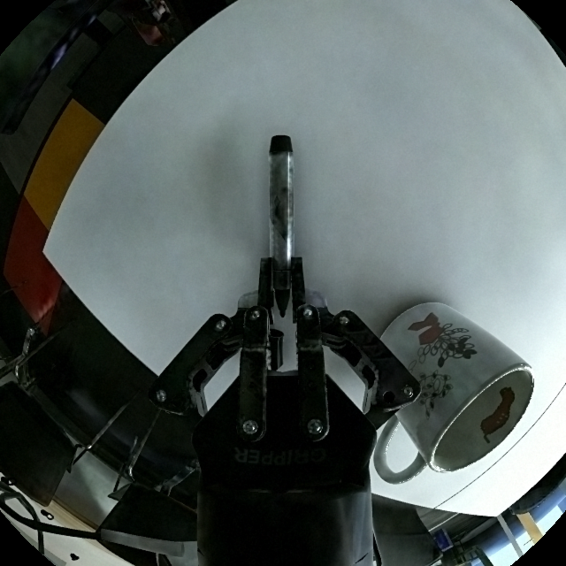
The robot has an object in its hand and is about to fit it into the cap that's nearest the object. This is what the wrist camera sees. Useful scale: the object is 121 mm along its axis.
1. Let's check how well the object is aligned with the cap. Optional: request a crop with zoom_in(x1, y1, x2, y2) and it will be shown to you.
zoom_in(230, 280, 330, 380)
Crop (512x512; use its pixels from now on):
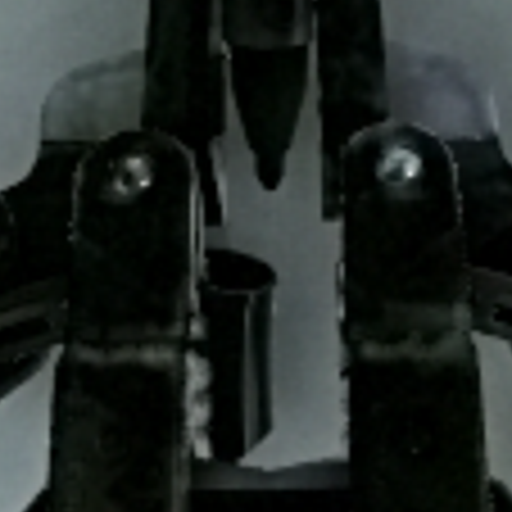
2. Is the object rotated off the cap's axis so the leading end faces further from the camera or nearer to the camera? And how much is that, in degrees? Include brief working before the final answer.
If it were straight, the object would be seen about 70° from end-on
It's seen about 63° from end-on
Its back end leans 70 - 63 = 7° nearer to the camera, so its leading end points further from the camera
=> Further, 7°
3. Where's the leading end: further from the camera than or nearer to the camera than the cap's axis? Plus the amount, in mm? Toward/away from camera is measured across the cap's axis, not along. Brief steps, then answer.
Leading end at [270, 191], cap at [224, 269]
Gap along the axis ≈ 14.8 mm
Pushed straight in, it lands at [250, 286]
Its miss has a component of 12.0 px nearer to the camera
Scale that way ≈ 2.85 px/mm
Offset = 12.0 / 2.85 = 4.2 mm
=> Nearer, 4.2 mm
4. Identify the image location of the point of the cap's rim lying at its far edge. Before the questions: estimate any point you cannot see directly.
[228, 251]
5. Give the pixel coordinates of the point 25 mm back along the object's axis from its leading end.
[268, 19]
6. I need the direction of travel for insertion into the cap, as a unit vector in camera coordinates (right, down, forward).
[-0.19, 0.96, 0.21]
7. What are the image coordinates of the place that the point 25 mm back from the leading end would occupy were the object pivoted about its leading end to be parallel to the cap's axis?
[305, 16]
